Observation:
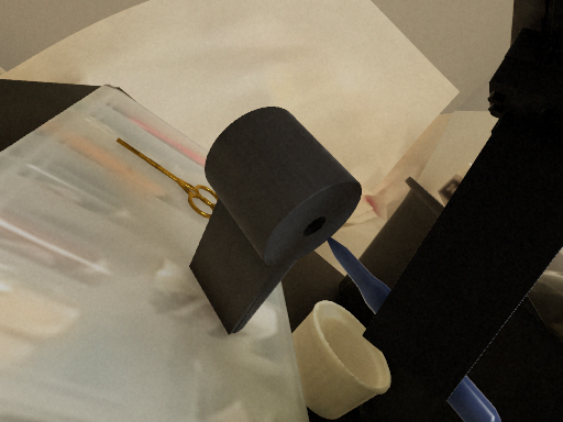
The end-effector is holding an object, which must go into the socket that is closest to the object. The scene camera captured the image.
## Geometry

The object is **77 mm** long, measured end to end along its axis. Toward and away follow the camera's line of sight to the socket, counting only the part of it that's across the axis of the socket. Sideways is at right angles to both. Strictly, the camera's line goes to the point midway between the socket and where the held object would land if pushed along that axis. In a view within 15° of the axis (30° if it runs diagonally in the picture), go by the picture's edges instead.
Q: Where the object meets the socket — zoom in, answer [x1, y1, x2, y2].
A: [270, 170, 420, 320]
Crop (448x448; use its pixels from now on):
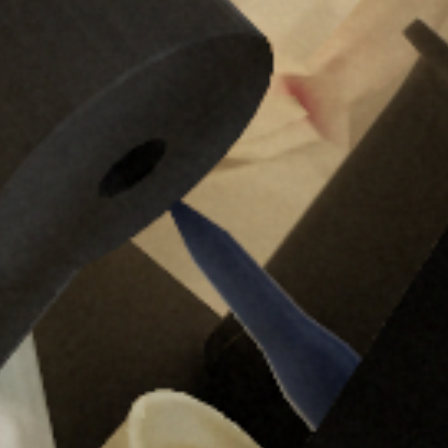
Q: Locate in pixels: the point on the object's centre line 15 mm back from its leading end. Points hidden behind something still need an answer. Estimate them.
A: (250, 293)
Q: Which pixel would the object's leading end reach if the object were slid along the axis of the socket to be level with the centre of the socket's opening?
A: (137, 160)
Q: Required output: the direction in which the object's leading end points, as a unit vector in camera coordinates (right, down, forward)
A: [-0.58, -0.71, 0.41]
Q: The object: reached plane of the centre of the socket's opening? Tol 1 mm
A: no
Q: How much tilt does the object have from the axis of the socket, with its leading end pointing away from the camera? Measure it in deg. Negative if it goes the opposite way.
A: -2
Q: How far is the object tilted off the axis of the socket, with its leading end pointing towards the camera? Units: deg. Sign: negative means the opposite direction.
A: 2
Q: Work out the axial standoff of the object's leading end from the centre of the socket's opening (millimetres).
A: 8.0
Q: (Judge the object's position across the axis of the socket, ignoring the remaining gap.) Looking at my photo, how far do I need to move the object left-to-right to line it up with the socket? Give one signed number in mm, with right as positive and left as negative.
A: -1.2 mm
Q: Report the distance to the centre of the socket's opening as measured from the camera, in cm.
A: 14.4 cm
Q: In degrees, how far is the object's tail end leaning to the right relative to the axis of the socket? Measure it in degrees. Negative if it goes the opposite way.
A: 0
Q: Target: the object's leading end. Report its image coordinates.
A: (174, 204)
